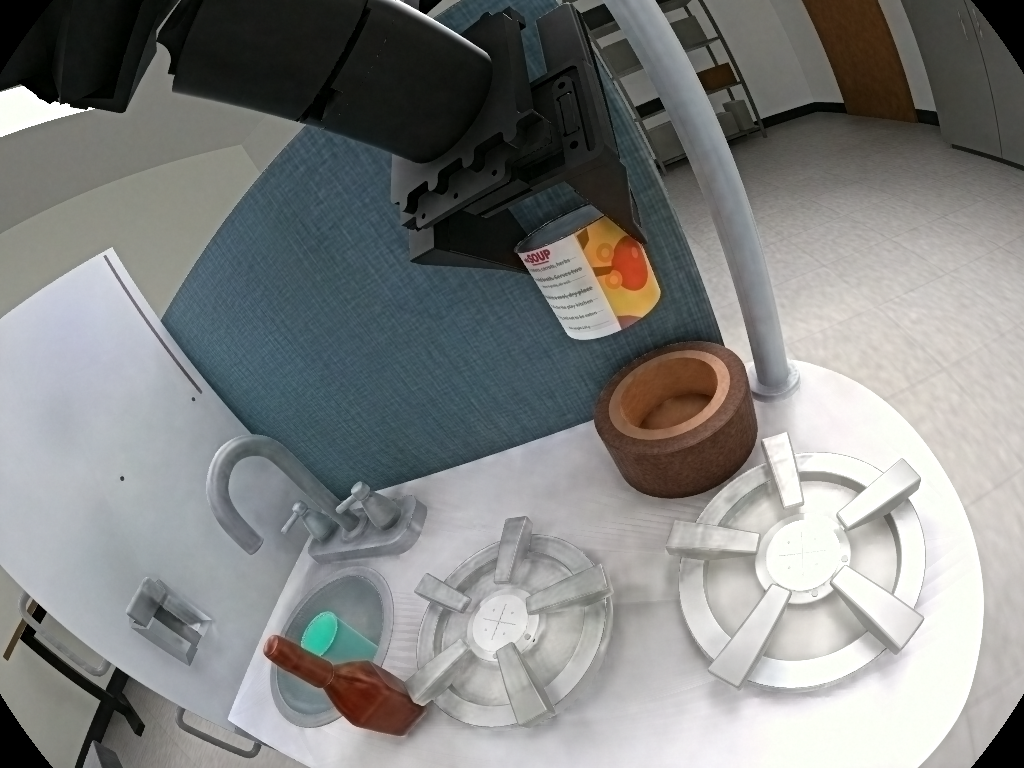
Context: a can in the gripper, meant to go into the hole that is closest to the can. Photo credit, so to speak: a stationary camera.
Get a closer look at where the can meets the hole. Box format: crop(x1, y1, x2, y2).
crop(460, 150, 800, 490)
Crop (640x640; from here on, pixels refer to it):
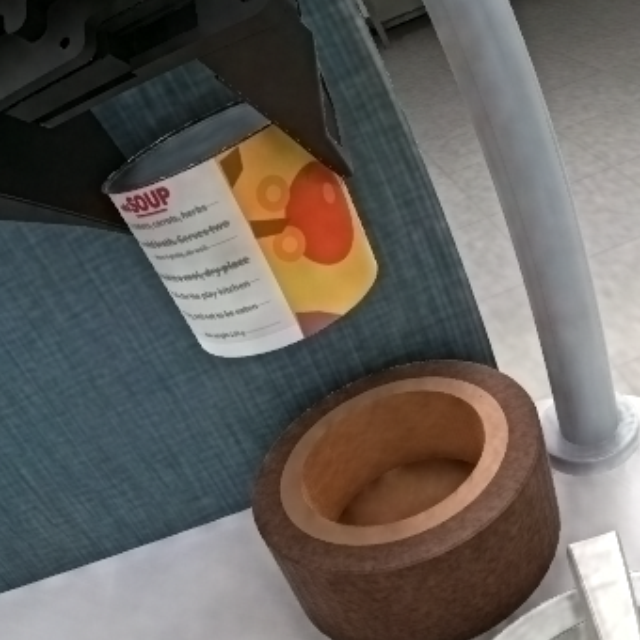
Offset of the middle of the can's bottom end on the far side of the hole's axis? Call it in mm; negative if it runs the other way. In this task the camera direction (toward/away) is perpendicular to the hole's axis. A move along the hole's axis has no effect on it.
+5.9
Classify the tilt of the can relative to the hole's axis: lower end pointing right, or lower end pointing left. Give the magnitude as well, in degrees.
0°
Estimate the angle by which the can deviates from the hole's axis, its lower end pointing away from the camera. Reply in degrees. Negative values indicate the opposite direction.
-1
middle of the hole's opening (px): (390, 453)
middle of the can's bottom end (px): (286, 298)
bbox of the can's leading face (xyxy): [199, 248, 377, 357]
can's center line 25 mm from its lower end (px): (250, 227)
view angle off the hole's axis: 52°
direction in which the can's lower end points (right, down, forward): [0.50, 0.75, 0.43]
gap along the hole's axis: 64.2 mm
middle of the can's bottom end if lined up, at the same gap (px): (321, 291)
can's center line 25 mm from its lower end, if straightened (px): (250, 227)
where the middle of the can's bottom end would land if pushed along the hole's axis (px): (358, 455)
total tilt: 1°
